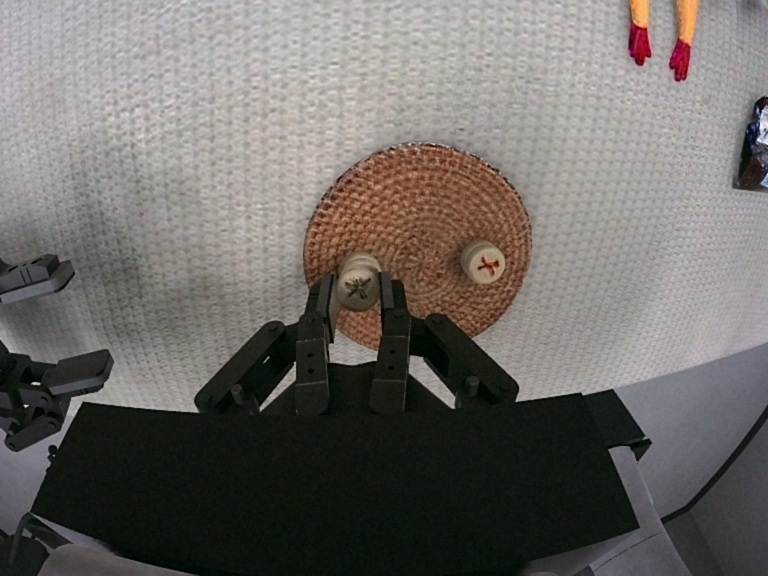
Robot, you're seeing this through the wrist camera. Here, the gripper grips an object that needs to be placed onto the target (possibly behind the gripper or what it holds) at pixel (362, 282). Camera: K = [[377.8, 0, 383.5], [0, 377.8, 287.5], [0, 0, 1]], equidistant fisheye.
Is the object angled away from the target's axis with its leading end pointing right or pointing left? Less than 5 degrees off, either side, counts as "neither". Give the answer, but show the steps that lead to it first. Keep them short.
Leading end at (358, 287)
10 mm back along its center line: (357, 292)
If it were straight, that would be at (358, 296)
The difference has a component of 1.0 px left
At about 1.76 px/mm, that's 1.0 / 1.76 = 0.6 mm
Its back end leans asin(0.6 / 10) = 3° that way, so its leading end points right
=> neither
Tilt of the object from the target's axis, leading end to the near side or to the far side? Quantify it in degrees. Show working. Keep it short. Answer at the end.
If it were straight, the object would be seen about 30° from end-on
It's seen about 17° from end-on
Its back end leans 30 - 17 = 13° to the near side, so its leading end points to the far side
=> 13 degrees to the far side
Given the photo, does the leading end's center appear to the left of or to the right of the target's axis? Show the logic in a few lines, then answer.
Leading end at (358, 287), target at (362, 282)
Gap along the axis ≈ 7.1 mm
Pushed straight on, it lands at (357, 281)
Its miss has a component of 4.9 px left
Scale that way ≈ 1.64 px/mm
Offset = 4.9 / 1.64 = 3.0 mm
=> Left
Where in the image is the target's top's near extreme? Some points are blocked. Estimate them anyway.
(360, 263)
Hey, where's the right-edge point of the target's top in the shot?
(383, 280)
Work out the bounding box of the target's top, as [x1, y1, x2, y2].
[341, 263, 383, 299]
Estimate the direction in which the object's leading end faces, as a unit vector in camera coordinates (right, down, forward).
[-0.03, -0.29, 0.96]
